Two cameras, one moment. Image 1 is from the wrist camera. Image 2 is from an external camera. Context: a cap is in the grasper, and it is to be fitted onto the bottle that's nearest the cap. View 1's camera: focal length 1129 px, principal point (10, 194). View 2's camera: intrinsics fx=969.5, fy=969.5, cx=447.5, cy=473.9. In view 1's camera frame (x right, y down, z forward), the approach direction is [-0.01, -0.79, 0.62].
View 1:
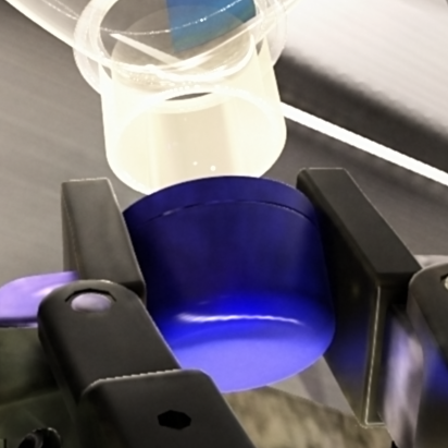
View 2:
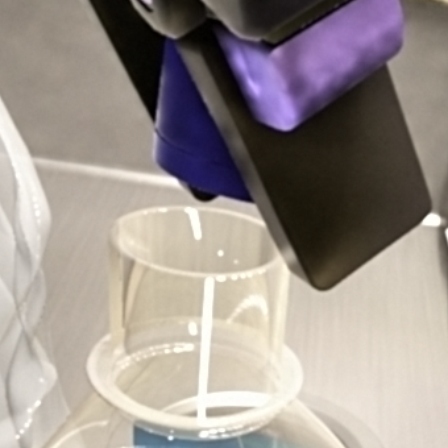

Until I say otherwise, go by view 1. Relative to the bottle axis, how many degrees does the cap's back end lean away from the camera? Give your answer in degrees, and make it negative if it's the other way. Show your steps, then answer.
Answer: If it were straight, the cap would be seen about 55° from end-on
It's seen about 60° from end-on
Its back end leans 60 - 55 = 5° away from the camera, so its leading end points toward the camera
Final answer: 5
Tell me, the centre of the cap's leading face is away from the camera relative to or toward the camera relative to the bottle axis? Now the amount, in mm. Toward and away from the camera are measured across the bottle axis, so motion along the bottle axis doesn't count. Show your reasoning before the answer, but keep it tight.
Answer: View 1: leading end at (209, 231), bottle at (195, 144)
View 2: leading end at (260, 175), bottle at (201, 240)
Let g be the gap along the axis, d the offset away from view 1's camera, and s the offset to the right in view 1
s ≈ 0.2 mm
In view 1 it looks 12.7 mm out along the axis: 0.77 g + 0.64 d = 12.7
In view 2 it looks 8.0 mm across the axis (right is positive): 0.78 d - 0.62 s = 8.0
Solving: g = 7.8 mm, d = 10.4 mm
Final answer: away, 10.4 mm
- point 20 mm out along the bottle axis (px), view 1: (212, 261)
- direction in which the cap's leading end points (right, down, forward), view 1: [-0.05, -0.84, 0.54]
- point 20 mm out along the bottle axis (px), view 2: (206, 95)
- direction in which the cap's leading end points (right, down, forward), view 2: [-0.23, 0.84, 0.49]
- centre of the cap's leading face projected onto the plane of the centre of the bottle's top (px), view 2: (257, 227)
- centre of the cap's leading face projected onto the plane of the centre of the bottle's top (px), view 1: (203, 188)
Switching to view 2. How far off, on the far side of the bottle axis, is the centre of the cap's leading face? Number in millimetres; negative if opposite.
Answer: 6.8
